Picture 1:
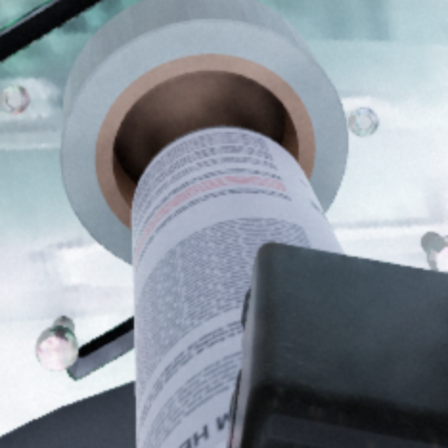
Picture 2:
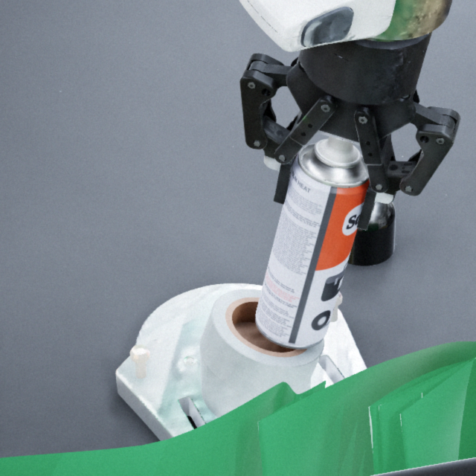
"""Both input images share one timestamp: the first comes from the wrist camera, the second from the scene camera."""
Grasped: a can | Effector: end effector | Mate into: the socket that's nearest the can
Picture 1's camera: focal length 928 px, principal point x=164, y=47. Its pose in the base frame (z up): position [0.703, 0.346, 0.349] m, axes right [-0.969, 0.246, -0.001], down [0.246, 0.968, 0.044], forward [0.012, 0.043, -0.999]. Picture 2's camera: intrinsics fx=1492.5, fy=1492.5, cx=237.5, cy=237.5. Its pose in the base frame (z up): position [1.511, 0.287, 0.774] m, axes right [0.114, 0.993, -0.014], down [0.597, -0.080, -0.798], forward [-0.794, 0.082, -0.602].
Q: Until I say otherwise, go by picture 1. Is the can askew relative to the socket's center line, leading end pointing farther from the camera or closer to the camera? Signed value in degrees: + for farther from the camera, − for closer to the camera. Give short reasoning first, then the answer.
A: Leading end at x=221, y=208
30 mm back along its center line: x=232, y=254
If it were straight, that would be at x=236, y=265
The difference has a component of 11.2 px closer to the camera
At about 3.21 px/mm, that's 11.2 / 3.21 = 3.5 mm
Its back end leans asin(3.5 / 30) = 7° that way, so its leading end points farther from the camera
Final answer: 7
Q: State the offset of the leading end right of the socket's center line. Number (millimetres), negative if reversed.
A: 0.5
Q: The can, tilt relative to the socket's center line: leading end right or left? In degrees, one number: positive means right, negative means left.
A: 0
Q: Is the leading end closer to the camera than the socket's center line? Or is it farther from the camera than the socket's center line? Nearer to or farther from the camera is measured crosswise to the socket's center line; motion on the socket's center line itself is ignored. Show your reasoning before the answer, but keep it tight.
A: Picture 1: leading end at x=221, y=208, socket at x=205, y=157
Picture 2: leading end at x=290, y=325, socket at x=268, y=326
Let g be the gap along the axis, d the offset away from picture 1's camera, and s the offset to the right in picture 1
s ≈ 0.5 mm
In picture 1 it looks 15.5 mm out along the axis: 0.47 g + 0.88 d = 15.5
In picture 2 it looks 6.5 mm out along the axis: 0.81 g + 0.22 d + 0.54 s = 6.5
Solving: g = 3.4 mm, d = 15.8 mm
Final answer: farther
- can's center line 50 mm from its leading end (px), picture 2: x=305, y=271
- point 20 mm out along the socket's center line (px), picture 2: x=277, y=305
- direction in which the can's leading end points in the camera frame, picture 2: [-0.19, 0.79, 0.58]
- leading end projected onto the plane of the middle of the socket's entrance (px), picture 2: x=288, y=329
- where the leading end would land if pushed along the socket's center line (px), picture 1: x=219, y=202
